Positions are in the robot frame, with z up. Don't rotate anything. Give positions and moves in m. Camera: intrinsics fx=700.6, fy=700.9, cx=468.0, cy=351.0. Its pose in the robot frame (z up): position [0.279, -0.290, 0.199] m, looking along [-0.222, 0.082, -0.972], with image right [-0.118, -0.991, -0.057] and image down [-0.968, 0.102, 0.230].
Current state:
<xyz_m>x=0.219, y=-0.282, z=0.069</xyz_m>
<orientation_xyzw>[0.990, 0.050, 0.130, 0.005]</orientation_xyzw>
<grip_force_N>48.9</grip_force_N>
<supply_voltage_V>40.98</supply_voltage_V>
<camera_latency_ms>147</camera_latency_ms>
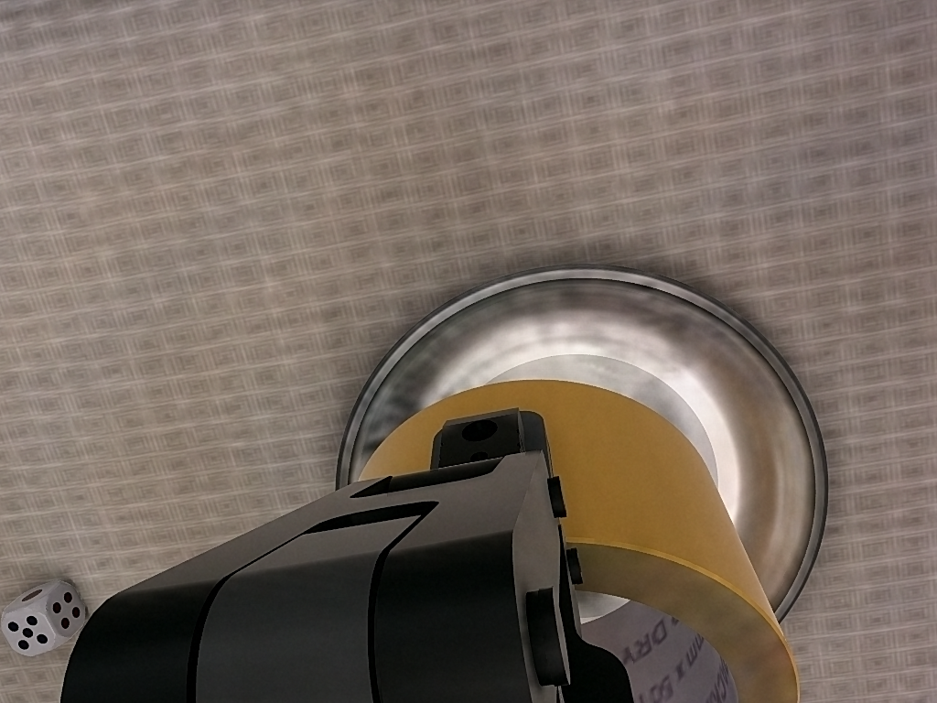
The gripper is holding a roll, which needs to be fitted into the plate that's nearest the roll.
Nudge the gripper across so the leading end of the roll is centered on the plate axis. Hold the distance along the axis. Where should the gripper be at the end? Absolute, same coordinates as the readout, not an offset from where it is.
x=0.219, y=-0.295, z=0.069

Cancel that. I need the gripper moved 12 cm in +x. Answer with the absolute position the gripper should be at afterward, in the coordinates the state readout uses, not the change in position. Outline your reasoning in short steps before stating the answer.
Now at x=0.219, y=-0.282, z=0.069
Move by x=0.120, y=0.000, z=0.000
x: 0.219 + 0.120 = 0.339
y: -0.282 + 0.000 = -0.282
z: 0.069 + 0.000 = 0.069
So: x=0.339, y=-0.282, z=0.069
